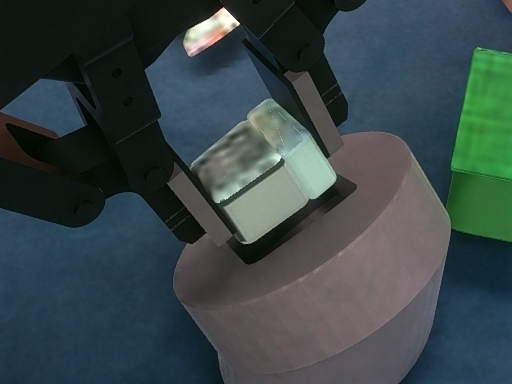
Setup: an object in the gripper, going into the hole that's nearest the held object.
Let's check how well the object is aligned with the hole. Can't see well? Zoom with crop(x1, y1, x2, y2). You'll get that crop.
crop(190, 80, 460, 350)
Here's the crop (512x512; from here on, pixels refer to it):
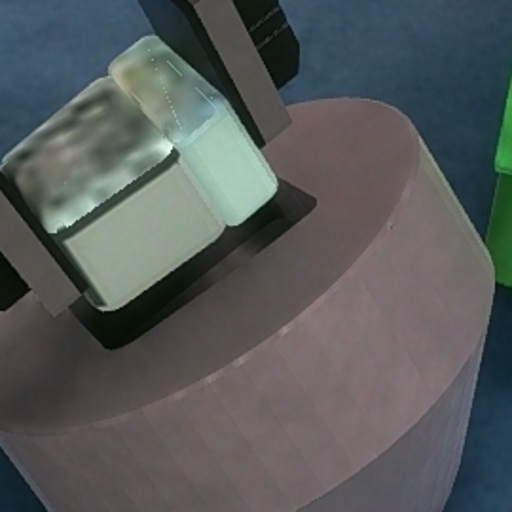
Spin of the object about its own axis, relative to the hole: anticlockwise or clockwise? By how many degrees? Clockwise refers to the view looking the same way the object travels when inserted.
3 degrees clockwise
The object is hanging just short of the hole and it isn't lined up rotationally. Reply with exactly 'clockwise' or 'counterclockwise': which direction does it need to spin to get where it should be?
counterclockwise
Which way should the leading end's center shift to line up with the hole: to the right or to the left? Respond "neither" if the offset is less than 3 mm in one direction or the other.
neither
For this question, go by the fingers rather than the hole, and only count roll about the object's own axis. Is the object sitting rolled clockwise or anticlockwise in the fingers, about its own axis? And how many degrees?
1 degree clockwise
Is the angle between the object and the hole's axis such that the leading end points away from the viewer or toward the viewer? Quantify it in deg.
18 degrees away
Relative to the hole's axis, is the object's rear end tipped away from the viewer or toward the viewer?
toward
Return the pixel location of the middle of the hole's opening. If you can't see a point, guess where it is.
[185, 254]
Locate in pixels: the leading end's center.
[163, 219]
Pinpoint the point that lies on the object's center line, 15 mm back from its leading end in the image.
[118, 155]
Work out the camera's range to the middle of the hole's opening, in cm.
33.4 cm
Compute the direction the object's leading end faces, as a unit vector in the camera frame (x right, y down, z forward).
[0.45, 0.62, 0.64]
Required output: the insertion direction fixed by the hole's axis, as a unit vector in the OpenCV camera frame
[0.51, 0.77, 0.38]
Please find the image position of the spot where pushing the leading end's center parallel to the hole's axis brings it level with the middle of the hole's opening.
[186, 253]
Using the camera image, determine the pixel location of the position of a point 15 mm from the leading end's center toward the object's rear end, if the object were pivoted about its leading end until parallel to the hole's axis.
[111, 140]
